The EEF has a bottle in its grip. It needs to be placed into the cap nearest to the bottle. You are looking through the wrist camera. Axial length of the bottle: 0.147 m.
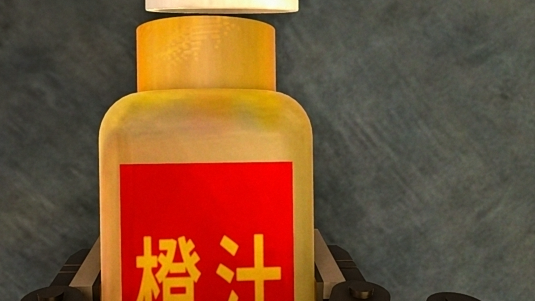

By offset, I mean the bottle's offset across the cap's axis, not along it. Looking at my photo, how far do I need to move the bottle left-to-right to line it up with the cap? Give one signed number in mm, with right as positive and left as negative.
+4 mm
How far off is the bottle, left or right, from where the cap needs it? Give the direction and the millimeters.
4 mm left
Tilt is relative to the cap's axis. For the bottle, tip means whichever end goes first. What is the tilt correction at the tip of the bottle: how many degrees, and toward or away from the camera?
12.0° toward the camera
